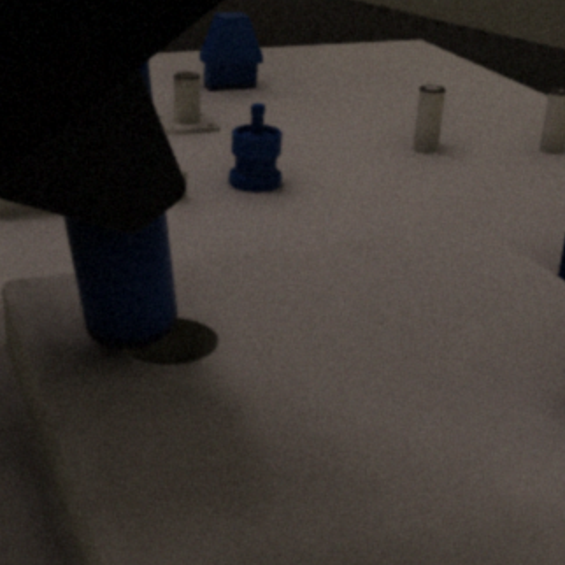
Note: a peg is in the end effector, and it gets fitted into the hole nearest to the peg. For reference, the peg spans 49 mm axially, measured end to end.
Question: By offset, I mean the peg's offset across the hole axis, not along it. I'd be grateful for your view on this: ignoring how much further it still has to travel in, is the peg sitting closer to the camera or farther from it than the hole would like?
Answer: farther

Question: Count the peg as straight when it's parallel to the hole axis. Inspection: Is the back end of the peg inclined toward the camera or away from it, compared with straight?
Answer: The back end is inclined 14° toward the camera.

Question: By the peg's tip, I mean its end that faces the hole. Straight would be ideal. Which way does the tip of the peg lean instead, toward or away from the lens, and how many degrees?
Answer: Away from the lens, 14°

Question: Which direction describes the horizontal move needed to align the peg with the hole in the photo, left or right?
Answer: Right

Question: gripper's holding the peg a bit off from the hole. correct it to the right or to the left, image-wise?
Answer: to the right

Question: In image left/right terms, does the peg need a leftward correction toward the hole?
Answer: No

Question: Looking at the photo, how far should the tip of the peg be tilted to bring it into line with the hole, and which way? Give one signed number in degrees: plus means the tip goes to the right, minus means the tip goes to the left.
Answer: -6°

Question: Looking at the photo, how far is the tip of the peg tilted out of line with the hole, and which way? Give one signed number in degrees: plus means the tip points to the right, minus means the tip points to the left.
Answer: 6°
